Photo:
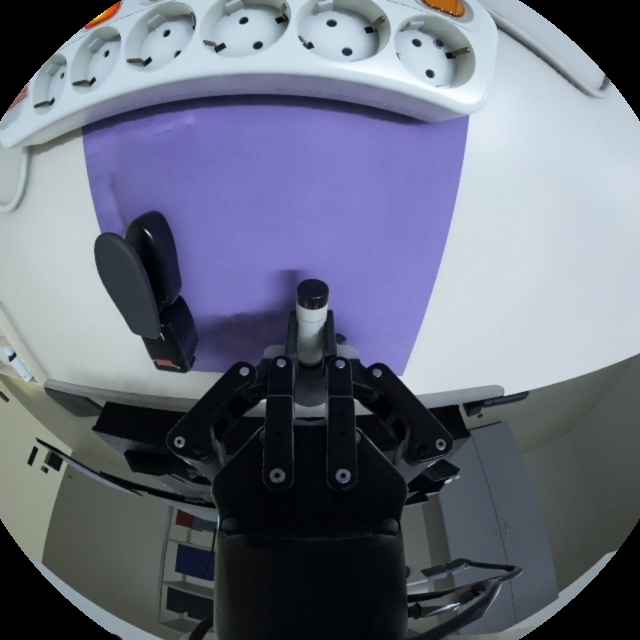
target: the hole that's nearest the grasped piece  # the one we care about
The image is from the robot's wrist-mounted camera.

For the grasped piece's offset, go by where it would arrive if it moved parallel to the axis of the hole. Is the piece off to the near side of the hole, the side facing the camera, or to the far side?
near

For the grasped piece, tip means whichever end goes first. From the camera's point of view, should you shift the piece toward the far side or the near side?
The far side

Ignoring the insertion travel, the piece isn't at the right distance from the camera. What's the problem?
It's too close to the camera.

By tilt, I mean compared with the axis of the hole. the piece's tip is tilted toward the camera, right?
no

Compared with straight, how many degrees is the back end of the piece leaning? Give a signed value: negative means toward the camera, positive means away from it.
-5°
